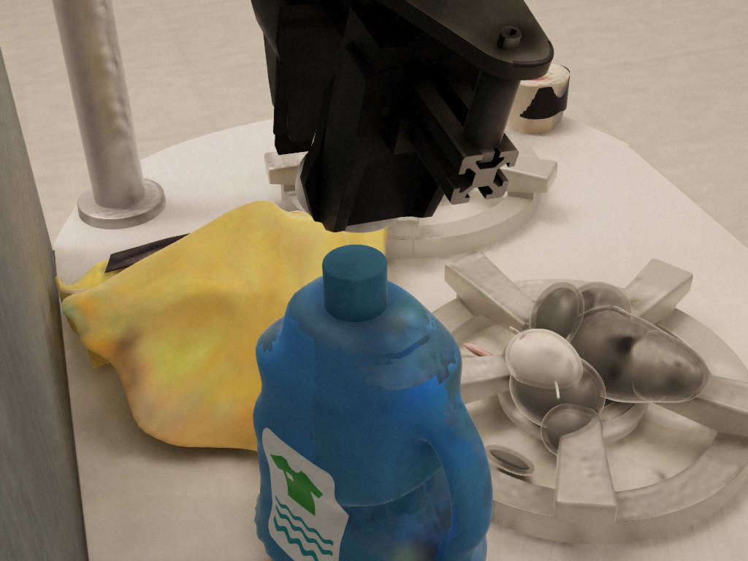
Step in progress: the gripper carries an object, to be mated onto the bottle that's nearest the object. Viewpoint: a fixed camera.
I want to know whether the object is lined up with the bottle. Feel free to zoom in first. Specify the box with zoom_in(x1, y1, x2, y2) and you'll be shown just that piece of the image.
zoom_in(270, 140, 490, 360)
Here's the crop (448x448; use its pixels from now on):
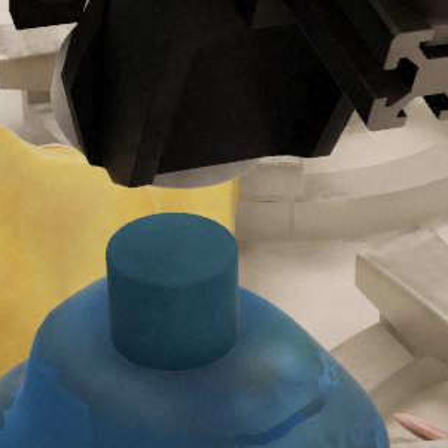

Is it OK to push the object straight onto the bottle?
Not yet. Swing the object's back end 12° to the left and 11° away from the viewer, pivoting on its bottom. Then push it straight on.
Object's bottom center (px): (162, 112)
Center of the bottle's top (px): (172, 246)
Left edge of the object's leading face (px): (49, 99)
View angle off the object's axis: 49°
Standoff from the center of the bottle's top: 18.4 mm
